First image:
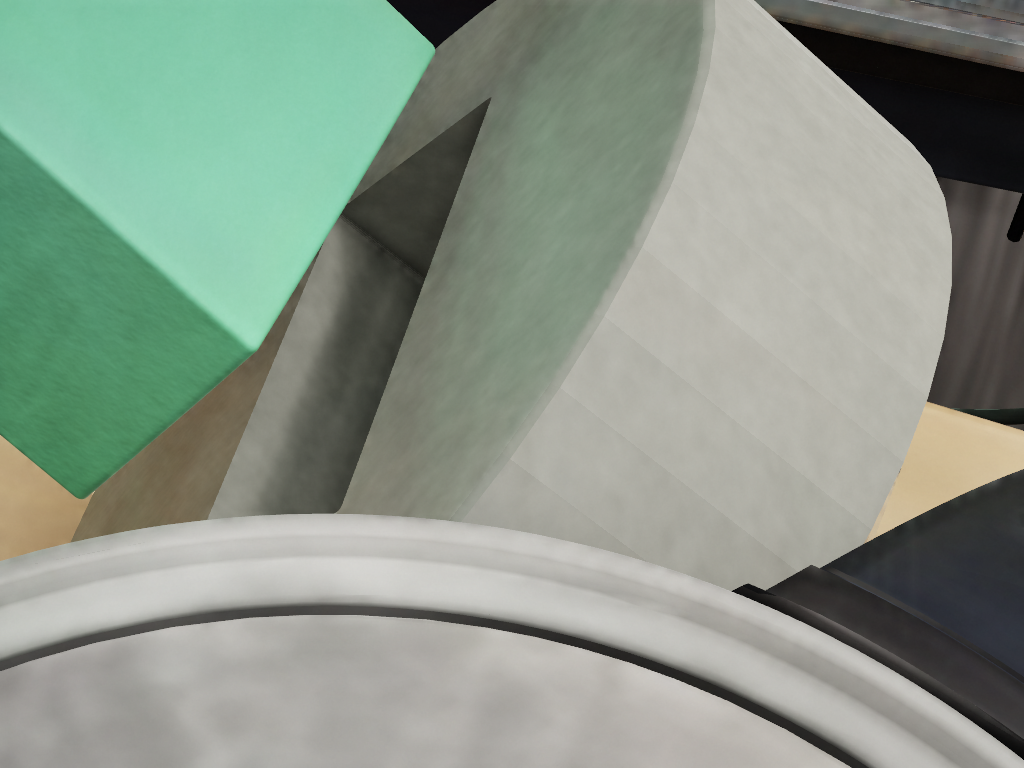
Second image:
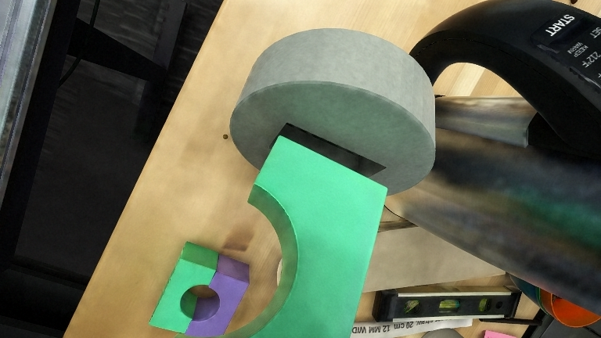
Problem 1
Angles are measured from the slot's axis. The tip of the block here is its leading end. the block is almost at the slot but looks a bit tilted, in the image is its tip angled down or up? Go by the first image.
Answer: its tip is angled down.
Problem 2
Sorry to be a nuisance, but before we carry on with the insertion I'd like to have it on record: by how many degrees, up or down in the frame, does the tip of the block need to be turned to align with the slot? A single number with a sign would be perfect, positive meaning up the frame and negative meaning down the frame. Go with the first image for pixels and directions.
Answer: +5°
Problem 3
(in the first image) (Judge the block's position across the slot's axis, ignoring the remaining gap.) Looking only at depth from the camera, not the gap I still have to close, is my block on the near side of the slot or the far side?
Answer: It's on the near side.
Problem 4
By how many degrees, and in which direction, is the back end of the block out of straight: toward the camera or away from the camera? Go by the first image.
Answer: 7°, away from the camera
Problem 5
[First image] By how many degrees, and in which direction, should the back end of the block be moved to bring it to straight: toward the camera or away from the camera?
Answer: 7°, toward the camera
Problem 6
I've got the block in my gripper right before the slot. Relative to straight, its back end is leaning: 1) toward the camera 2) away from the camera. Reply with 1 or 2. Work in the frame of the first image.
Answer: 2
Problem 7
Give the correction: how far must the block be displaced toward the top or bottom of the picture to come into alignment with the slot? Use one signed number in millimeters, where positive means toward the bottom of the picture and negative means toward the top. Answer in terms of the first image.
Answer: +3 mm
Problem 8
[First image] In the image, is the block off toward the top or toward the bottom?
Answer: Top
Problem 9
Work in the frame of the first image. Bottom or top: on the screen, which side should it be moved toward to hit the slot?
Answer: bottom
